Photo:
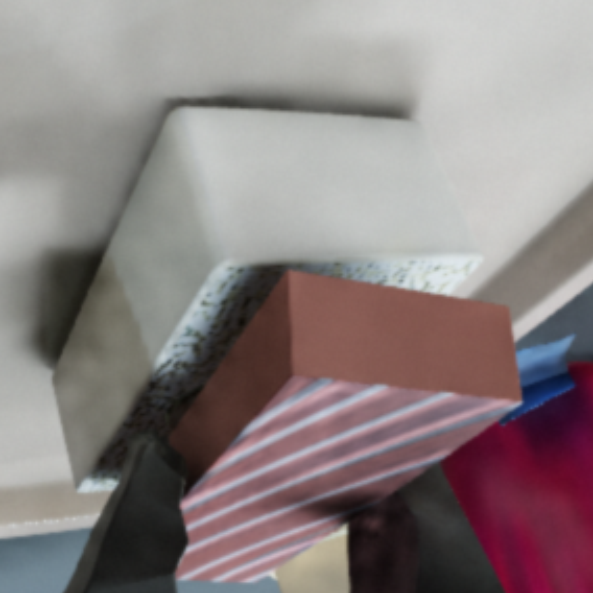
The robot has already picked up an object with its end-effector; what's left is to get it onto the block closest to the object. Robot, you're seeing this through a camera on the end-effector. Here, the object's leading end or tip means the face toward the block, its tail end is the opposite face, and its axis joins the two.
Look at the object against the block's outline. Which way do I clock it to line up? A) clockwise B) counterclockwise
A

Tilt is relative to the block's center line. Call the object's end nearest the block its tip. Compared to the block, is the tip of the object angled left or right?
Right.

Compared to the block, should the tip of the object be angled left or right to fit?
Left.

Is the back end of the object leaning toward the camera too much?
Yes

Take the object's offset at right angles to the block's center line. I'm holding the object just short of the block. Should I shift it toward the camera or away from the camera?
I should shift it away from the camera.

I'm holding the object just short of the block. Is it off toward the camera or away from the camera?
It's off toward the camera.

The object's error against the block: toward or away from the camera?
Toward
